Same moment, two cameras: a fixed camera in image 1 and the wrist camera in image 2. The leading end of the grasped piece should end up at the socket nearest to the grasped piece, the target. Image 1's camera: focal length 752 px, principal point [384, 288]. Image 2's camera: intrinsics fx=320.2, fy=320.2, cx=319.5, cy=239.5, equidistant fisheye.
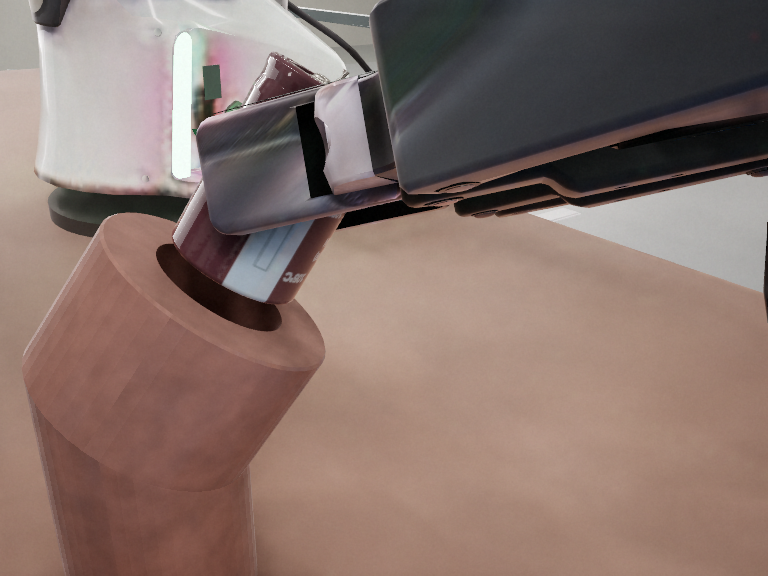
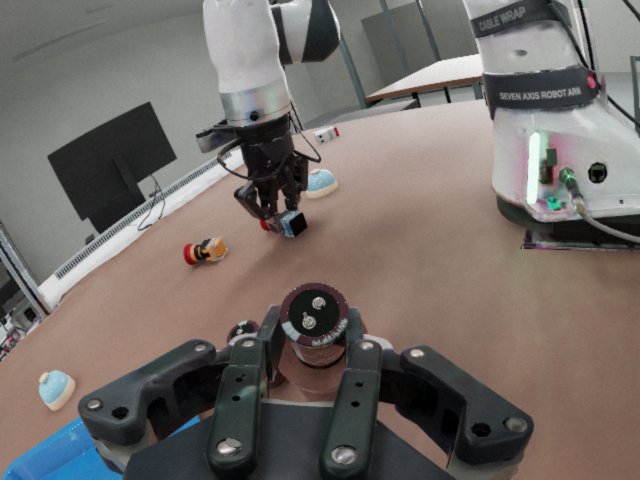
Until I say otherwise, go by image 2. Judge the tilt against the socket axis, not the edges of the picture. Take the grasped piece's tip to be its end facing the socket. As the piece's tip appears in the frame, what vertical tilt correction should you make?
Tip tilted up

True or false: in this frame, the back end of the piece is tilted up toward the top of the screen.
True

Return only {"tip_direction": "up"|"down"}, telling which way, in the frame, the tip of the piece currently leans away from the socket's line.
{"tip_direction": "down"}
